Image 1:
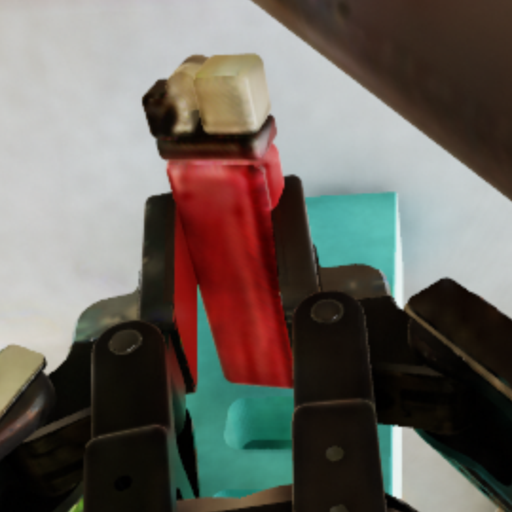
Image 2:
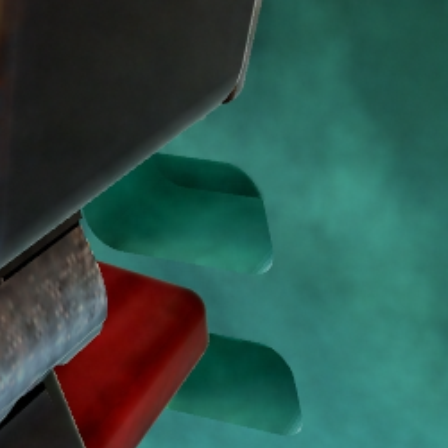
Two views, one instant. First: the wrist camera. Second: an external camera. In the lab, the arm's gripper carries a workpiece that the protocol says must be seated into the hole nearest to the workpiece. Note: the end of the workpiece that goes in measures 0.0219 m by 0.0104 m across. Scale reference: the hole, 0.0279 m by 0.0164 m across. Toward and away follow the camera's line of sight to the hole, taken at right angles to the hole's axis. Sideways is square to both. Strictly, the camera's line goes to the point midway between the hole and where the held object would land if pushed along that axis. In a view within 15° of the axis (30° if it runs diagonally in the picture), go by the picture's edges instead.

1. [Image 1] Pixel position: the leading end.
[270, 377]

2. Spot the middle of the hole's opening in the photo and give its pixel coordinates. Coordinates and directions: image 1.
[282, 422]

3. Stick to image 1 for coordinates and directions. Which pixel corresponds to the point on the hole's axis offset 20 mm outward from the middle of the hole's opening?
[269, 363]

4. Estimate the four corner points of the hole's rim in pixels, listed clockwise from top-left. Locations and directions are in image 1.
[231, 397], [341, 395], [337, 448], [220, 450]

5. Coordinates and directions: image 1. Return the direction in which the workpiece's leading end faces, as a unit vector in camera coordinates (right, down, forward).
[0.16, 0.80, 0.58]

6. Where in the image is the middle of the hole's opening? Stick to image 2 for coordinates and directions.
[169, 208]

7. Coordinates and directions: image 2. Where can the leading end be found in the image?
[134, 290]

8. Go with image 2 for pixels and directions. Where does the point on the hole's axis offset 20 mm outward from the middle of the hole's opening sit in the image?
[73, 306]

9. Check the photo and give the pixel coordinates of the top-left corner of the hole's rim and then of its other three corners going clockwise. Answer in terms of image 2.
[63, 139], [257, 165], [277, 278], [92, 246]

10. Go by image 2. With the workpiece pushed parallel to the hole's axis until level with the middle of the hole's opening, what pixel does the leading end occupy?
[185, 235]

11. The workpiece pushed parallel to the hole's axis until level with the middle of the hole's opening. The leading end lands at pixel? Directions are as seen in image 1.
[278, 410]

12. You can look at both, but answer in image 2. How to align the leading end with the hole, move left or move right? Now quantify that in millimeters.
left, 3.8 mm

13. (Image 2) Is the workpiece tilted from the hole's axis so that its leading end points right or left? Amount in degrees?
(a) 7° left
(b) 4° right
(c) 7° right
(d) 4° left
d

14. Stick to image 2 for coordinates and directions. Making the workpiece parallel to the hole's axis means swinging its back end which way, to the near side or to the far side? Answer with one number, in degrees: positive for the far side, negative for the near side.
-1

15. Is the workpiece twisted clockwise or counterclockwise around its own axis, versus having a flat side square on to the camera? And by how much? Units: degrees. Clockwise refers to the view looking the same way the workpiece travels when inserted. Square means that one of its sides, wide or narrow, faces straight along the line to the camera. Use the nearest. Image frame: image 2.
counterclockwise, 31°

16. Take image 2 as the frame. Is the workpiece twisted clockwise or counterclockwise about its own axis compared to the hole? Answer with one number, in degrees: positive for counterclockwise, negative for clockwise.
-10

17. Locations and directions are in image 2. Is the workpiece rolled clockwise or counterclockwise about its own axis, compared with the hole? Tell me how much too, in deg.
clockwise, 10°

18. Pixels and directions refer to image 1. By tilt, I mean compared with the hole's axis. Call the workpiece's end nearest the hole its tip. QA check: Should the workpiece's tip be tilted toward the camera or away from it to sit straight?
The tip should be tilted 4° away from the camera.

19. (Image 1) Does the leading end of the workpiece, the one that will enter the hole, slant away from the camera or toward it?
toward
